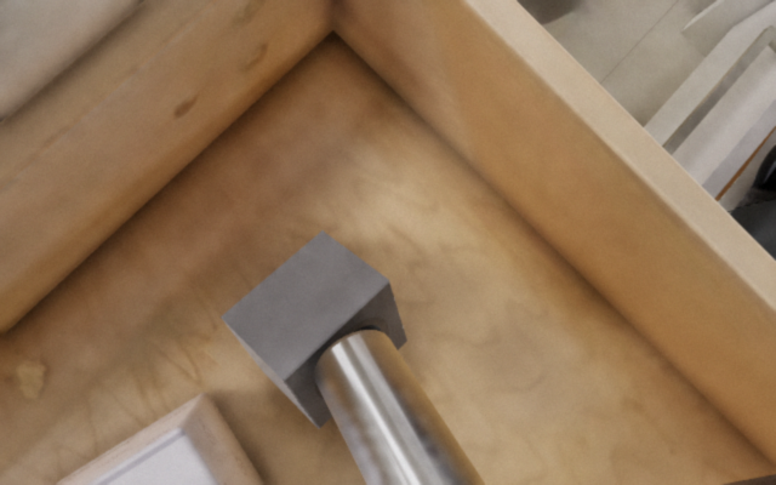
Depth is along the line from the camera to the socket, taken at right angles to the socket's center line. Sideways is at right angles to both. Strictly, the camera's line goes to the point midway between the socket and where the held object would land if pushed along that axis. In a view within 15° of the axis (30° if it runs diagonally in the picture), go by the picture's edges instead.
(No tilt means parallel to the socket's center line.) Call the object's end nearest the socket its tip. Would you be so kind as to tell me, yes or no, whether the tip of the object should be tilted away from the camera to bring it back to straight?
No

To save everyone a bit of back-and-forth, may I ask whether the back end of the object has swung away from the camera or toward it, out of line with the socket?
Toward

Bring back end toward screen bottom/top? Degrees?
Toward screen top, 15°

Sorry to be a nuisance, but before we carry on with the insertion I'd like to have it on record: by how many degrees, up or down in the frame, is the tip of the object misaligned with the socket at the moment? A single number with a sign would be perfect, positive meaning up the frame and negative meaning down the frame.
+15°

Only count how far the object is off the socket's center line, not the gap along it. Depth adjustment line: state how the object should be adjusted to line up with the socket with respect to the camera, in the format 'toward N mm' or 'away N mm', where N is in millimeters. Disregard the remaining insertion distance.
away 13 mm
